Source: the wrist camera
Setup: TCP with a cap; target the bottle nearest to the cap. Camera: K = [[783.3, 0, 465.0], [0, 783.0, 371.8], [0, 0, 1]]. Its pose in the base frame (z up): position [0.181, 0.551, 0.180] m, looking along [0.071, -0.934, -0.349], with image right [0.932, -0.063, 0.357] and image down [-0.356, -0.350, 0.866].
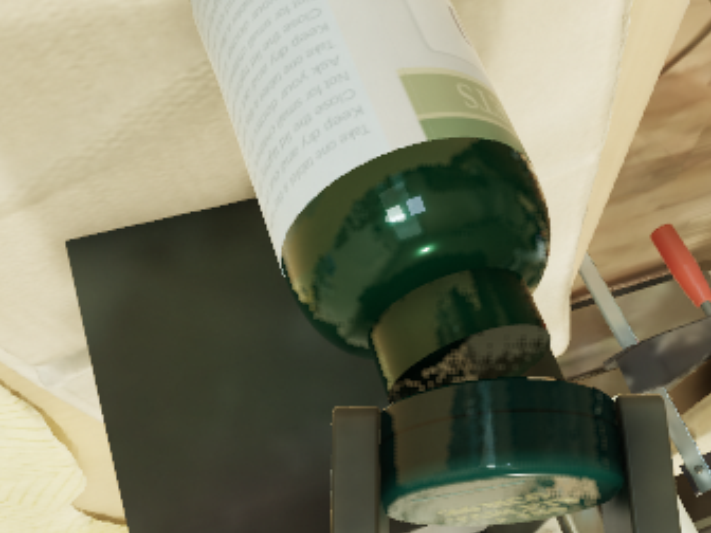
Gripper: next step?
Swing the cap's back end 17° right, pivoting on its leading end. Shift the cap 0.004 m to the far side. Then guide it straight on.
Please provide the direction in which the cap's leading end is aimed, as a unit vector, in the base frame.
[0.29, -0.01, -0.96]
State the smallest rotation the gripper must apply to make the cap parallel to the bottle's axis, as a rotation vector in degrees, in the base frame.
[0, 17, 0]
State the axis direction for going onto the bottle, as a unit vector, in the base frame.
[0.00, 0.00, -1.00]
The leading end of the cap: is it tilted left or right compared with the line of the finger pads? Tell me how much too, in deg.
left, 2°
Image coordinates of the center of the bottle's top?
(470, 371)
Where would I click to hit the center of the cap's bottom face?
(493, 419)
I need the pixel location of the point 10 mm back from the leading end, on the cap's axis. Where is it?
(498, 478)
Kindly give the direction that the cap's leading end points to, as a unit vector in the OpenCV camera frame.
[-0.07, -0.93, 0.36]
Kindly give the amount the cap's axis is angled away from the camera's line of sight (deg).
72°
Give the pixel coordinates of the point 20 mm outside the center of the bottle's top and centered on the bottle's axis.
(514, 475)
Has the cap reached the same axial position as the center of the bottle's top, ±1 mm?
no
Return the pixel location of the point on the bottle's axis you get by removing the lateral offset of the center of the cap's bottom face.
(493, 426)
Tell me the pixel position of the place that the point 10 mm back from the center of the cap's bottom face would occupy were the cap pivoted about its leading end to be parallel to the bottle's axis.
(516, 474)
